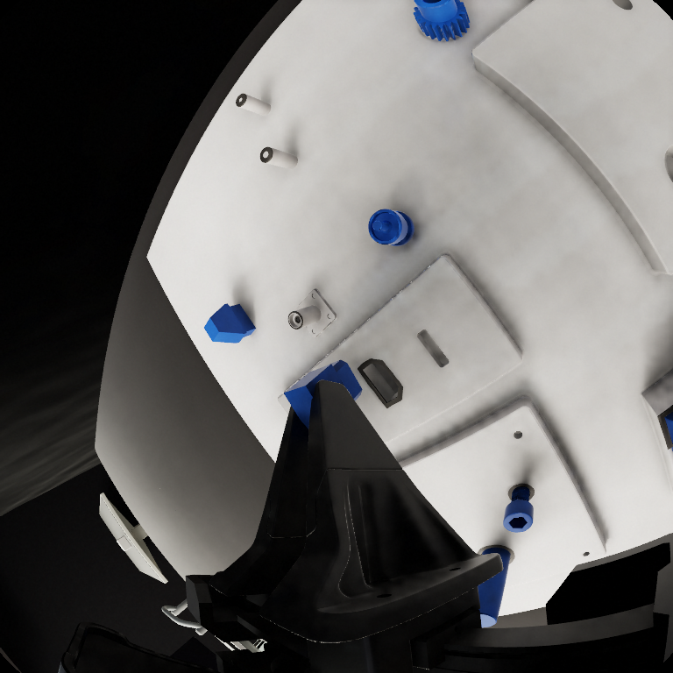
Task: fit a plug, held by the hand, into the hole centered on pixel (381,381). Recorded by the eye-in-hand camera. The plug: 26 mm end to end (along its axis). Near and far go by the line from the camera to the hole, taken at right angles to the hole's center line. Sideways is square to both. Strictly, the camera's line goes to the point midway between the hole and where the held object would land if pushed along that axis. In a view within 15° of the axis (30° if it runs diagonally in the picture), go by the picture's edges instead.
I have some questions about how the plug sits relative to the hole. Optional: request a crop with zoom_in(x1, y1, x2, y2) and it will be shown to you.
zoom_in(320, 320, 430, 430)
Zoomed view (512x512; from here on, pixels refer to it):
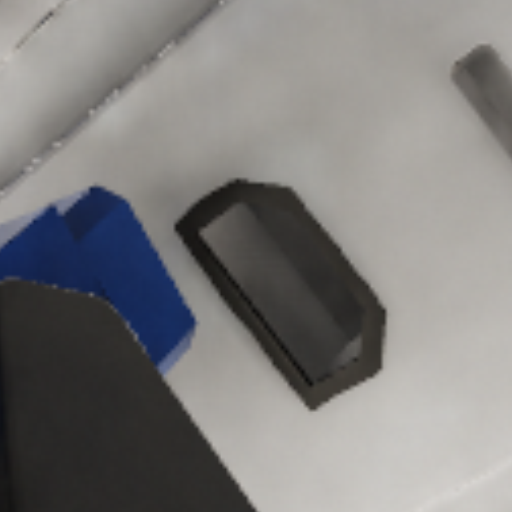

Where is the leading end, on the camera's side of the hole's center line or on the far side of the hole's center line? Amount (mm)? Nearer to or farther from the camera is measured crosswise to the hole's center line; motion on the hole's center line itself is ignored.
far side, 1.9 mm

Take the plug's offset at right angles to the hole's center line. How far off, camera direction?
1.9 mm too far from the camera.

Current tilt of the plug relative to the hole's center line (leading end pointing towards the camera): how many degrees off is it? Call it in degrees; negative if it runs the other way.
8

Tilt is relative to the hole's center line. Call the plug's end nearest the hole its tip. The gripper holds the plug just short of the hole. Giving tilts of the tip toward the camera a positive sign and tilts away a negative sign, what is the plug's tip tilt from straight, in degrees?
+8°
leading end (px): (127, 272)
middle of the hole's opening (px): (286, 286)
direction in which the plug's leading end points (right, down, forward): [0.52, -0.39, 0.76]
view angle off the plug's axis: 44 degrees
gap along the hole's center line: 15.0 mm
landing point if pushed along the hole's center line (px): (201, 215)
